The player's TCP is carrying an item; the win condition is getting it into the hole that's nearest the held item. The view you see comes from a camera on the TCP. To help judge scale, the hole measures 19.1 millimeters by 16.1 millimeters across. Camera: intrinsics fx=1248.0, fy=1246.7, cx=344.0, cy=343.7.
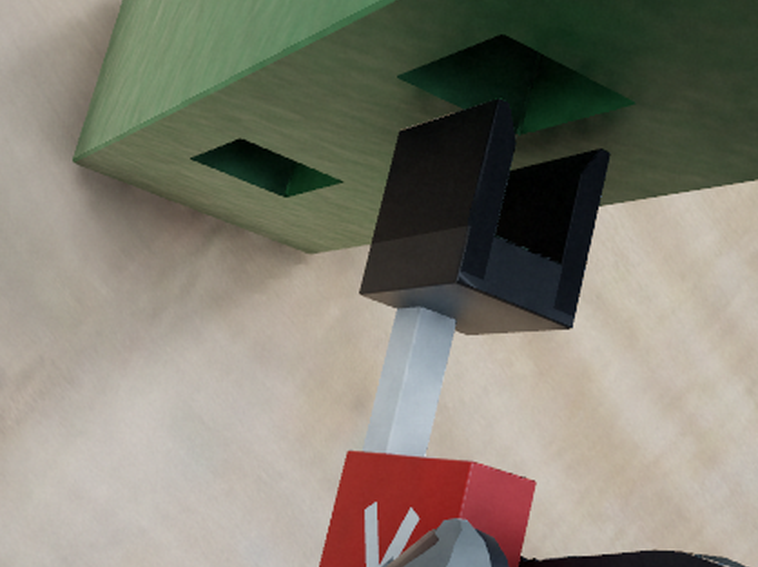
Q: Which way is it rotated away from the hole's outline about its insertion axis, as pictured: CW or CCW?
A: CW
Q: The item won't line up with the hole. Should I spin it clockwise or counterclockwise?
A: Spin it 1.9° counterclockwise.
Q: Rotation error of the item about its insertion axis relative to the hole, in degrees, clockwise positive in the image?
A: +1.9
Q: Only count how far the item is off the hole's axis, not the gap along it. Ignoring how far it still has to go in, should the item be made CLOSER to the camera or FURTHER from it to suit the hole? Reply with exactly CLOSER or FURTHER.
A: CLOSER
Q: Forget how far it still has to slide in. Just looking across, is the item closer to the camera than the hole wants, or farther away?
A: farther away
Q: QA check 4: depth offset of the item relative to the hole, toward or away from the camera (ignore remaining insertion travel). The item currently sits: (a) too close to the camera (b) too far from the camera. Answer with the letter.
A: b
